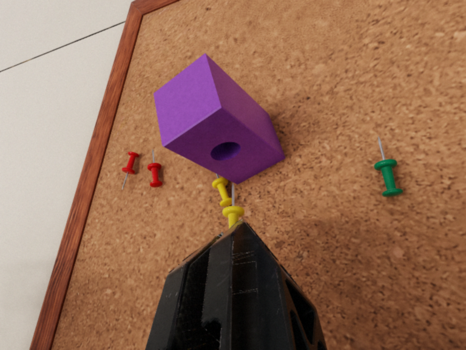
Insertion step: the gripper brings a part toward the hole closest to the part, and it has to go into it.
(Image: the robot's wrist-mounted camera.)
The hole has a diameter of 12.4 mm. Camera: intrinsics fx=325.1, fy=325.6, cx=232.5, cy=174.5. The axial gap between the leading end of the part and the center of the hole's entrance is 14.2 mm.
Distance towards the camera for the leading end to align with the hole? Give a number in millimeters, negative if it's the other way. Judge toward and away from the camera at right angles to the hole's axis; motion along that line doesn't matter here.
0.1

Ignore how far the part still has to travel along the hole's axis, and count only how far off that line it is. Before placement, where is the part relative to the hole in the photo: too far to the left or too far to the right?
It's too far to the left.

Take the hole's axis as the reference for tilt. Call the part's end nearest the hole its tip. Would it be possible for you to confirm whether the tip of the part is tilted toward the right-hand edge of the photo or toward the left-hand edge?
It is tilted toward the right-hand edge.

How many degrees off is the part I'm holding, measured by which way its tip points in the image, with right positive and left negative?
13°
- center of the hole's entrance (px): (225, 151)
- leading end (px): (232, 182)
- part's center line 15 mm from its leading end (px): (233, 219)
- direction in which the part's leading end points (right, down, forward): [-0.02, -0.86, 0.51]
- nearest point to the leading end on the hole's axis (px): (234, 181)
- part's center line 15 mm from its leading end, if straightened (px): (242, 218)
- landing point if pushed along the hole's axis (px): (224, 152)
